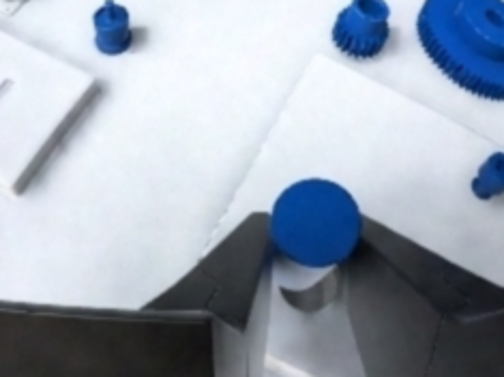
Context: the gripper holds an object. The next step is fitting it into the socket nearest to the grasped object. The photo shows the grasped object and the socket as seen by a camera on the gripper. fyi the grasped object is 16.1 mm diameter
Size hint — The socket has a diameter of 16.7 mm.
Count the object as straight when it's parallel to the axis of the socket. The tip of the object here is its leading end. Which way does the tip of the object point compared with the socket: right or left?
Right
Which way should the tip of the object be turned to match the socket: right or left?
Left
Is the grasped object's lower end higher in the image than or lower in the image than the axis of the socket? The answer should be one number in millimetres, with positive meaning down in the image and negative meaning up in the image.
-4
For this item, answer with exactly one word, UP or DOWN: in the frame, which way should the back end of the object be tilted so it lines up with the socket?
UP
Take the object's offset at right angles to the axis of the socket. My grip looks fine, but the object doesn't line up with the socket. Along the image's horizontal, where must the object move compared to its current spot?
To the right of it.
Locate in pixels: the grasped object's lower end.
(295, 260)
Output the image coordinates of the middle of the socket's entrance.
(308, 283)
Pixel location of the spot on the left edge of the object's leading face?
(265, 260)
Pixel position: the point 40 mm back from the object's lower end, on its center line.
(310, 232)
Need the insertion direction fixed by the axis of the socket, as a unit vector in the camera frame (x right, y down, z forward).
[-0.14, 0.46, 0.88]
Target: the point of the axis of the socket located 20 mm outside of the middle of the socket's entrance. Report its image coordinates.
(326, 264)
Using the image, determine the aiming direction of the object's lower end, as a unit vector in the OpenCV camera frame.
[-0.01, 0.33, 0.94]
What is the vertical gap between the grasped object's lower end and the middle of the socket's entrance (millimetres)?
10 mm
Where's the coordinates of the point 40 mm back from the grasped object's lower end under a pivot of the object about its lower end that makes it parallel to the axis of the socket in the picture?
(337, 203)
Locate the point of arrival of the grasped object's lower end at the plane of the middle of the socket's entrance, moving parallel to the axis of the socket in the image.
(288, 270)
